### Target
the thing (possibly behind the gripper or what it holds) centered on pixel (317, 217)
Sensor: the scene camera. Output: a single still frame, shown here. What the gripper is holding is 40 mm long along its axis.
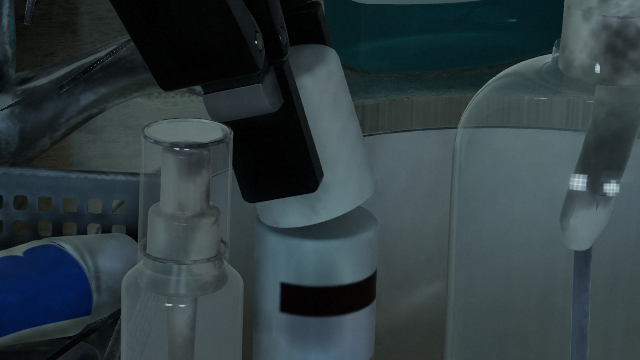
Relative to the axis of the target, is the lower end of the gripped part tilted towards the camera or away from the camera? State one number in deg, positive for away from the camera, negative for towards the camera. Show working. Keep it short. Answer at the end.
If it were straight, the gripped part would be seen about 71° from end-on
It's seen about 68° from end-on
Its tail end leans 71 - 68 = 3° towards the camera, so its lower end points away from the camera
Final answer: 3
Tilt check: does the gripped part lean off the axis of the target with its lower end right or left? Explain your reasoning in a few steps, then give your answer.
Lower end at [318, 198]
10 mm back along its center line: [308, 166]
If it were straight, that would be at [319, 164]
The difference has a component of 11.2 px left
At about 3.63 px/mm, that's 11.2 / 3.63 = 3.1 mm
Its tail end leans asin(3.1 / 10) = 18° that way, so its lower end points right
Final answer: right
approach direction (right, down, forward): [-0.03, 0.95, 0.32]
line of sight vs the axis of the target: 70 deg
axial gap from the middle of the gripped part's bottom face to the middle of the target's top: 5.4 mm
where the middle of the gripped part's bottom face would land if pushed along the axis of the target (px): [317, 217]
